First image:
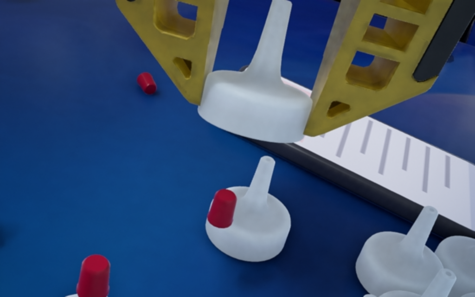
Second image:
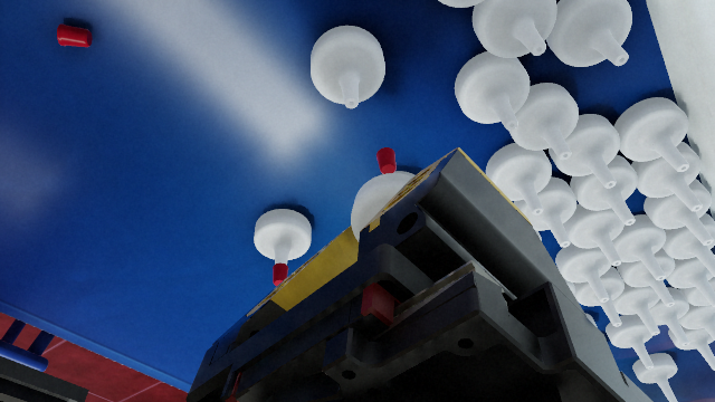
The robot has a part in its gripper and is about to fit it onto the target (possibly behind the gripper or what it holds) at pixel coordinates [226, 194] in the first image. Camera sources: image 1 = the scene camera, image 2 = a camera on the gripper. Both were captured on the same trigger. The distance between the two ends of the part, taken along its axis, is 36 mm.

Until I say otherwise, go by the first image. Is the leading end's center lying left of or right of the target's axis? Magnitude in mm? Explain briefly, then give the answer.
Leading end at [251, 122], target at [226, 194]
Gap along the axis ≈ 26.7 mm
Pushed straight on, it lands at [231, 193]
Its miss has a component of 3.7 px right
Scale that way ≈ 3.16 px/mm
Offset = 3.7 / 3.16 = 1.2 mm
Answer: Right, 1.2 mm

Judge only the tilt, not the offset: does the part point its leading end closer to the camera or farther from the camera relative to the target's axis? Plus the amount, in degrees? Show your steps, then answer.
If it were straight, the part would be seen about 60° from end-on
It's seen about 75° from end-on
Its tail end leans 75 - 60 = 15° farther from the camera, so its leading end points closer to the camera
Answer: Closer, 15°

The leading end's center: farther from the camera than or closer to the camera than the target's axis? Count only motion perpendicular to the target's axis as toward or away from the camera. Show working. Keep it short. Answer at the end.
The first image: leading end at [251, 122], target at [226, 194]
The second image: leading end at [395, 209], target at [388, 169]
Let g be the gap along the axis, d the offset away from the first image's camera, and s the offset to the right in the first image
s ≈ 1.2 mm
In the first image it looks 22.2 mm out along the axis: 0.8 g + 0.61 d = 22.2
In the second image it looks 15.5 mm out along the axis: 0.63 g - 0.64 d - 0.44 s = 15.5
Solving: g = 26.8 mm, d = 1.3 mm
Answer: Farther
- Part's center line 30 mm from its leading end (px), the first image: [277, 21]
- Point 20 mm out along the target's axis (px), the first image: [241, 142]
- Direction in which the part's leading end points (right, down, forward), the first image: [-0.24, 0.92, 0.30]
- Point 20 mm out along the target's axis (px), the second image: [394, 201]
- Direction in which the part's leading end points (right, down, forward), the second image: [0.14, -0.53, 0.84]
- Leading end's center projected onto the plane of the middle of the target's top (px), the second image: [388, 166]
